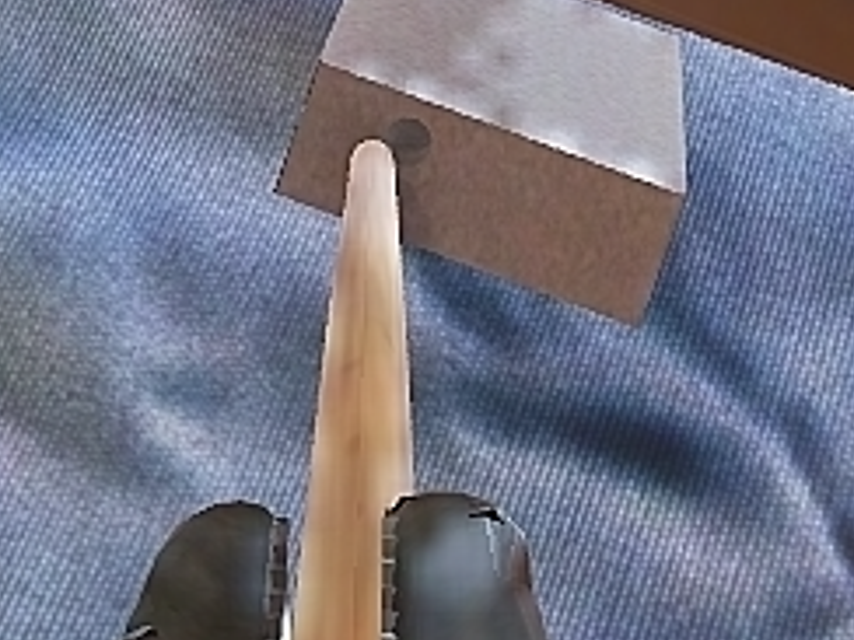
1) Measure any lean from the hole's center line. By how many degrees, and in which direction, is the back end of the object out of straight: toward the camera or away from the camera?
16°, toward the camera

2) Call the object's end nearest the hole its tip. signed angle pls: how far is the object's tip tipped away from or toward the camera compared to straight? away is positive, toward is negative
+16°

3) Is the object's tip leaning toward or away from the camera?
It's leaning away from the camera.

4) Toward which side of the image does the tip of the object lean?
Left

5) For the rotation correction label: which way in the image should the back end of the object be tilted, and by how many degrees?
Left, 3°

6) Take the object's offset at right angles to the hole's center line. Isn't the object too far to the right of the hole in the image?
No
